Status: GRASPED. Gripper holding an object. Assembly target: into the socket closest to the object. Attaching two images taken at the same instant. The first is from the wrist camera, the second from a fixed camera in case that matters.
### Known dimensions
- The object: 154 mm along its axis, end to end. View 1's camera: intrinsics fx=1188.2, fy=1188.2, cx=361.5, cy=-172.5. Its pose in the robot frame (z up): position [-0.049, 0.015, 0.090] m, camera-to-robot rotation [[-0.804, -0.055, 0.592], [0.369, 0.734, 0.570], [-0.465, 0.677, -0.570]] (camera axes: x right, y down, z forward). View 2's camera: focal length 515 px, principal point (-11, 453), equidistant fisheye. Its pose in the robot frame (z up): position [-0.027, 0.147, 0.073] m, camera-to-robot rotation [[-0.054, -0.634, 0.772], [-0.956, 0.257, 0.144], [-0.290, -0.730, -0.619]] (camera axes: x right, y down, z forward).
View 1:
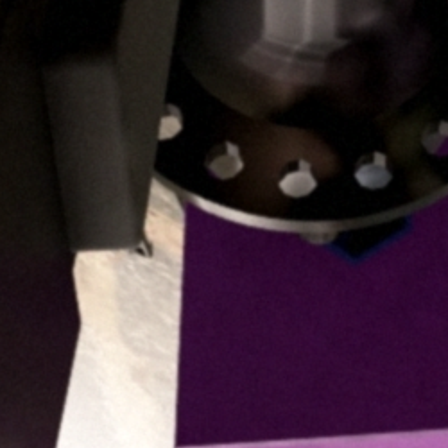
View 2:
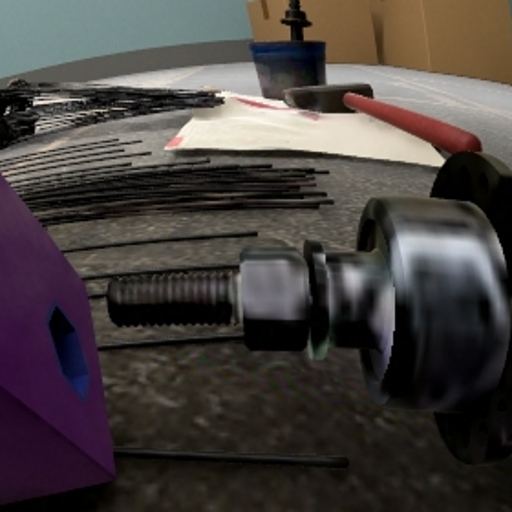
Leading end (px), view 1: (319, 216)
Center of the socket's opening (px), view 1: (357, 199)
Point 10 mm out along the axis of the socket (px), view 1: (339, 177)
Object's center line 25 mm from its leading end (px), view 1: (318, 131)
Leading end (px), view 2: (112, 302)
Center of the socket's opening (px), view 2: (70, 350)
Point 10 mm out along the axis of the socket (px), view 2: (130, 331)
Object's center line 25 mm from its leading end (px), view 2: (284, 298)
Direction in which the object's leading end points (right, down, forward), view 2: [-0.88, -0.04, 0.48]
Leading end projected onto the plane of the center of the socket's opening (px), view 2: (56, 322)
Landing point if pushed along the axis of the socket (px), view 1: (337, 234)

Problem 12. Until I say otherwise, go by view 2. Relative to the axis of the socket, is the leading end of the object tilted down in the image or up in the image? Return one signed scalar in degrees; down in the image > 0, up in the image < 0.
-15.1

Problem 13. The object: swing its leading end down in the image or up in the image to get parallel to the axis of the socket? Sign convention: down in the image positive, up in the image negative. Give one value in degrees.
+15.1

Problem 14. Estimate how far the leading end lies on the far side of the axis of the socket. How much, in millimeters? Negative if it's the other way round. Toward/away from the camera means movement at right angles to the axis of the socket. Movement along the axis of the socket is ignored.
-1.9

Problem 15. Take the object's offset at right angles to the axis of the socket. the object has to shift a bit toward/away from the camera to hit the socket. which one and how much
away, 1.9 mm
